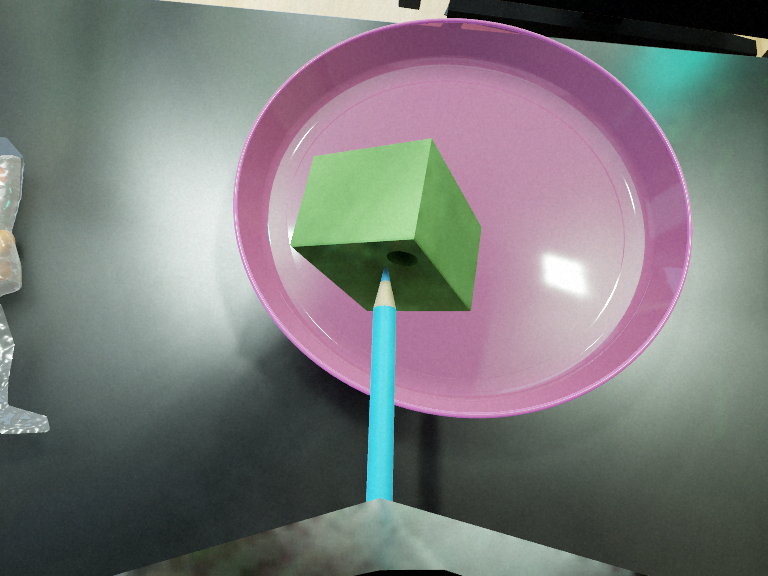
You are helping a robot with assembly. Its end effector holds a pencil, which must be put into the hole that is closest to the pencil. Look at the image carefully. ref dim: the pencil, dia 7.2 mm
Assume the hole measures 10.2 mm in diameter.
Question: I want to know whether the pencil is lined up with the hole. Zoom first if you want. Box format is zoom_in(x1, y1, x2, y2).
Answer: zoom_in(330, 220, 480, 370)
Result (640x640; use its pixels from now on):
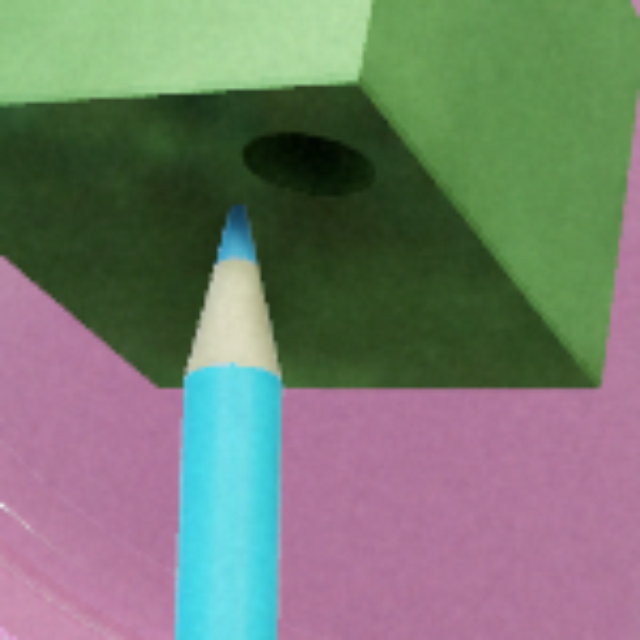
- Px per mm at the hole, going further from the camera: 5.8

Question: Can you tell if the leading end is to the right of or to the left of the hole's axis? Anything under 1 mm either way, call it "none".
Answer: Left

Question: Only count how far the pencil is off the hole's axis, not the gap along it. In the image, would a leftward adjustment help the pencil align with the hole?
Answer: No
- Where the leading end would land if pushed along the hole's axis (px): (243, 179)
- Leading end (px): (238, 204)
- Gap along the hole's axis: 2.1 mm
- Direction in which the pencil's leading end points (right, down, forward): [0.03, -0.92, 0.40]
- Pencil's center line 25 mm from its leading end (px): (229, 519)
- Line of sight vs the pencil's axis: 64.6 deg

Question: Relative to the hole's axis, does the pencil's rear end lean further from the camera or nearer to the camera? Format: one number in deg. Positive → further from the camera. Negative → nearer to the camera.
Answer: -1.4
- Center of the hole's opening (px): (308, 165)

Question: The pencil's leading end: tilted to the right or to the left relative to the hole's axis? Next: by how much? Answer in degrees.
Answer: Left, 8.6 deg

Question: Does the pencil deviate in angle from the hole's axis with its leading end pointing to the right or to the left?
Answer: Left

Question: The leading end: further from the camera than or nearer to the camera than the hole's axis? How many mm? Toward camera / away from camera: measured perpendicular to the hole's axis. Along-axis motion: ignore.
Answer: Further, 4.6 mm

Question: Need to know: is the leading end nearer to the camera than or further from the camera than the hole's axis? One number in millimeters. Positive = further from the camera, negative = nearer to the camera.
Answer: 4.6
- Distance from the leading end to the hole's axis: 6.6 mm
